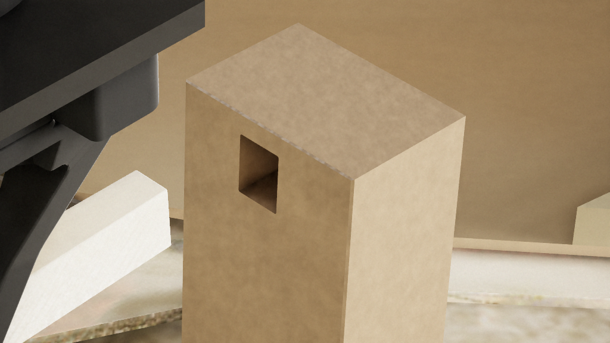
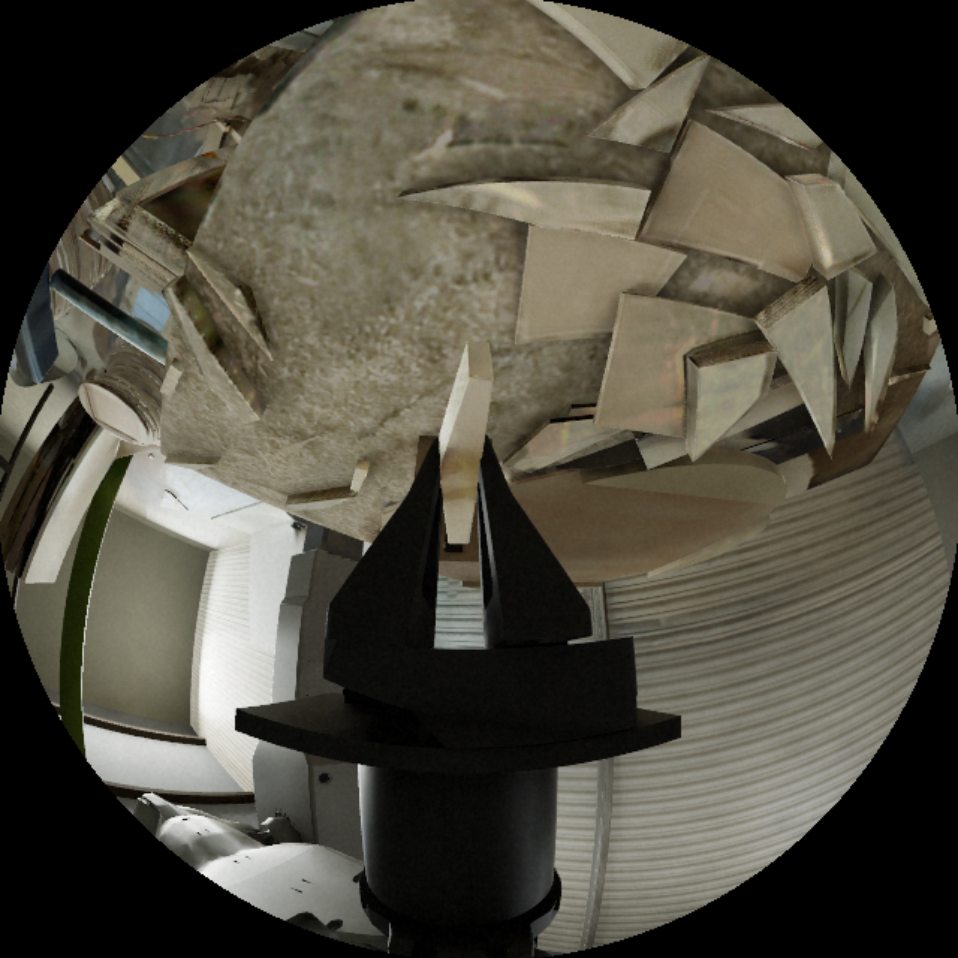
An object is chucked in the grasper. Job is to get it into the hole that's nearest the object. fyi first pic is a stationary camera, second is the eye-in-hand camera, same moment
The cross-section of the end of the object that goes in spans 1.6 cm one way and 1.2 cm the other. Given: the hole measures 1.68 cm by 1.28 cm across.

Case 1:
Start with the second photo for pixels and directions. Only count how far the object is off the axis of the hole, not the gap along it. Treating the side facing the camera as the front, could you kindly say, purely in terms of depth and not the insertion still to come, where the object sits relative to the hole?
In front of it

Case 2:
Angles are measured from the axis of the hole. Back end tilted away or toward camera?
away

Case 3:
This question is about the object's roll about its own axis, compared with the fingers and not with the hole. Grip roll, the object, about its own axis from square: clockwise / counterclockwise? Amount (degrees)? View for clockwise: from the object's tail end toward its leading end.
Counterclockwise, 2°

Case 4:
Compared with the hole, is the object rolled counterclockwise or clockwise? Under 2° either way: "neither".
Counterclockwise

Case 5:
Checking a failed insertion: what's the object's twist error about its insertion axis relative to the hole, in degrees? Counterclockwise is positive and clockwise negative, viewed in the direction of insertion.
3°

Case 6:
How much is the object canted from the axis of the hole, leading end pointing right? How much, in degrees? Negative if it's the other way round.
+1
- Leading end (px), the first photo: (155, 206)
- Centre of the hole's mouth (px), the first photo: (258, 174)
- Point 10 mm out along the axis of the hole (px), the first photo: (227, 191)
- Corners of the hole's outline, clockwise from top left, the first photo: (240, 133), (278, 156), (276, 214), (238, 191)
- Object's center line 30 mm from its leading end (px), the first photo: (56, 266)
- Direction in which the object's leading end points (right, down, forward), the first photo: [0.69, -0.43, 0.59]
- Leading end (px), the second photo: (458, 530)
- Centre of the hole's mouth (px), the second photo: (454, 539)
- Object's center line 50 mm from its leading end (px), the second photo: (460, 485)
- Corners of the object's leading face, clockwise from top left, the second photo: (448, 517), (468, 517), (469, 544), (448, 544)
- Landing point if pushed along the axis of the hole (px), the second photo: (457, 547)
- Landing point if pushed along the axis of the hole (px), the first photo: (253, 153)
